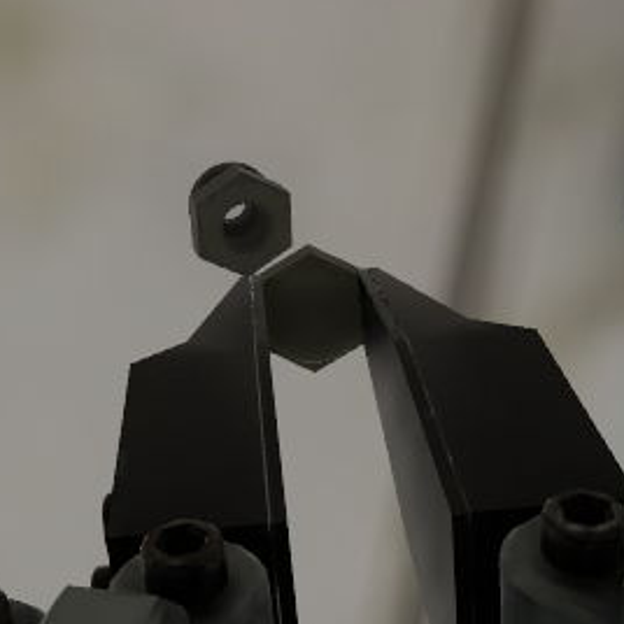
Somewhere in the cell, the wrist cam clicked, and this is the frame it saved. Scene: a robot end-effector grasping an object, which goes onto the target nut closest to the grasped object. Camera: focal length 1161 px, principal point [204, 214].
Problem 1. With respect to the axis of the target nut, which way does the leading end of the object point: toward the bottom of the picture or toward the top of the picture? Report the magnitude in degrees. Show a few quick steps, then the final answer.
Leading end at [309, 301]
10 mm back along its center line: [317, 334]
If it were straight, that would be at [336, 331]
The difference has a component of 1.5 px toward the bottom of the picture
At about 8.39 px/mm, that's 1.5 / 8.39 = 0.2 mm
Its back end leans asin(0.2 / 10) = 1° that way, so its leading end points toward the top of the picture
Answer: up, 1 degree

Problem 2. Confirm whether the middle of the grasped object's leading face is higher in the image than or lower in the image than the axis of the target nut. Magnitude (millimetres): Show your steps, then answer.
Leading end at [309, 301], target nut at [246, 226]
Gap along the axis ≈ 30.5 mm
Pushed straight on, it lands at [246, 228]
Its miss has a component of 1.6 px toward the bottom of the picture
Scale that way ≈ 6.66 px/mm
Offset = 1.6 / 6.66 = 0.2 mm
Answer: lower, 0.2 mm

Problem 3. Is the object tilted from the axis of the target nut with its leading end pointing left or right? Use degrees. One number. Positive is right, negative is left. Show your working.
Leading end at [309, 301]
10 mm back along its center line: [317, 334]
If it were straight, that would be at [336, 331]
The difference has a component of 18.9 px left
At about 8.63 px/mm, that's 18.9 / 8.63 = 2.2 mm
Its back end leans asin(2.2 / 10) = 13° that way, so its leading end points right
Answer: +13

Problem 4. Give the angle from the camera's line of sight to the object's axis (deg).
22 degrees

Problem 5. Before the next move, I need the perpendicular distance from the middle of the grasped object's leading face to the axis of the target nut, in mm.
0.2 mm
